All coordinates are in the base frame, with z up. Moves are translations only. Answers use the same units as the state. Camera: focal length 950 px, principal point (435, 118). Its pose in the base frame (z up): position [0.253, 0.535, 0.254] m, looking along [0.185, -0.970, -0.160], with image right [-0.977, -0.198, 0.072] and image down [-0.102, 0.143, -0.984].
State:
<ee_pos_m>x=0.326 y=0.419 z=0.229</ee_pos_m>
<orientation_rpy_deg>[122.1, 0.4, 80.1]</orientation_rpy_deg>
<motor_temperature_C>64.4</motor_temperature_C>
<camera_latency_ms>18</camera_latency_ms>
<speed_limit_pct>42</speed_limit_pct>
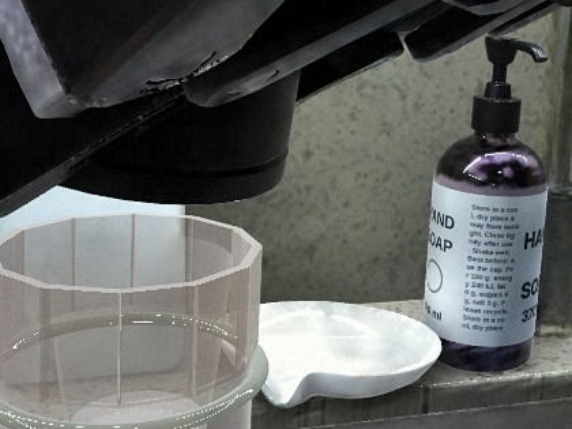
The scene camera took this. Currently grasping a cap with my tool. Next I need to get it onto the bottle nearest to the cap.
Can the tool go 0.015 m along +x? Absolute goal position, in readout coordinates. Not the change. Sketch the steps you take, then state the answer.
Now at x=0.326 y=0.419 z=0.229
Move by x=0.015 y=0.000 z=0.000
x: 0.326 + 0.015 = 0.341
y: 0.419 + 0.000 = 0.419
z: 0.229 + 0.000 = 0.229
=> x=0.341 y=0.419 z=0.229
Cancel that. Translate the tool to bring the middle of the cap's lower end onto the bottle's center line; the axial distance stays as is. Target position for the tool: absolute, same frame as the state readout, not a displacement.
x=0.326 y=0.420 z=0.229
